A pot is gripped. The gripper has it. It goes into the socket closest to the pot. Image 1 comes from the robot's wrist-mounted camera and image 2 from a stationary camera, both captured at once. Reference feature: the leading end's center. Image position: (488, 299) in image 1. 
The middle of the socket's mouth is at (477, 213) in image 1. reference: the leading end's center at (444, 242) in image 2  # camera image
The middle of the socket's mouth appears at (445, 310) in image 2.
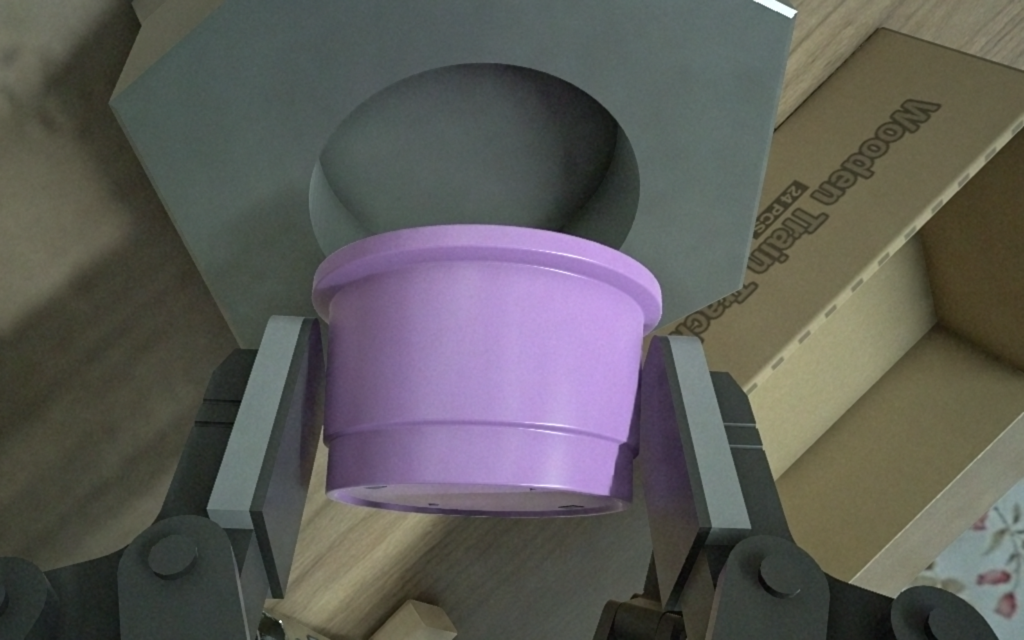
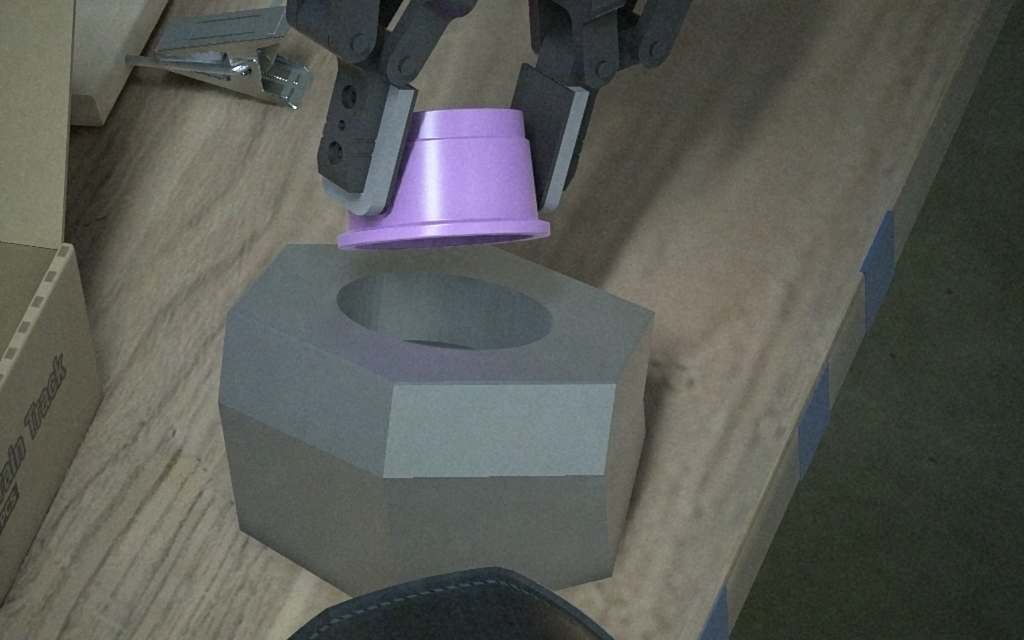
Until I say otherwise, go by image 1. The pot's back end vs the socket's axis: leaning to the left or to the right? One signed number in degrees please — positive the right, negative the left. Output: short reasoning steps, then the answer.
Leading end at (488, 299)
30 mm back along its center line: (480, 477)
If it were straight, that would be at (506, 448)
The difference has a component of 30.2 px to the left
At about 6.62 px/mm, that's 30.2 / 6.62 = 4.6 mm
Its back end leans asin(4.6 / 30) = 9° that way, so its leading end points to the right
So: -9
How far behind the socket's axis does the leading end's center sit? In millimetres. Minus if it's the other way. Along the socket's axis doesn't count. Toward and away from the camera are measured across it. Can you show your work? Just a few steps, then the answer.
Image 1: leading end at (488, 299), socket at (477, 213)
Image 2: leading end at (444, 242), socket at (445, 310)
Let g be the gap along the axis, d the offset away from image 1's camera, and s the offset to the right in image 1
s ≈ 0.0 mm
In image 1 it looks 14.7 mm out along the axis: 0.64 g + 0.76 d = 14.7
In image 2 it looks 18.4 mm out along the axis: 0.94 g + 0.22 d - 0.25 s = 18.4
Solving: g = 18.7 mm, d = 3.6 mm
So: 3.6
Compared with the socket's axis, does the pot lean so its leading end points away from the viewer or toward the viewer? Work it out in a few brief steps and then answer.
If it were straight, the pot would be seen about 46° from end-on
It's seen about 69° from end-on
Its back end leans 69 - 46 = 23° away from the viewer, so its leading end points toward the viewer
So: Toward
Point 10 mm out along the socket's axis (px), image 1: (482, 250)
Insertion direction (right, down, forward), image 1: [-0.11, -0.74, 0.67]
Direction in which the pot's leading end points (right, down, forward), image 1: [0.03, -0.94, 0.33]
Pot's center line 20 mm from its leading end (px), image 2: (439, 169)
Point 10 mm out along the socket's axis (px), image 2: (449, 275)
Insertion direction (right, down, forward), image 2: [-0.12, 0.93, 0.34]
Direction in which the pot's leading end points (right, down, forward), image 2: [0.06, 1.00, -0.03]
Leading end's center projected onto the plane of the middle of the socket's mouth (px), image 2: (436, 306)
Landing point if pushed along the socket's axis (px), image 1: (479, 227)
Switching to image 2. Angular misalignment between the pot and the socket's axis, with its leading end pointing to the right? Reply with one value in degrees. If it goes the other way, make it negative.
11
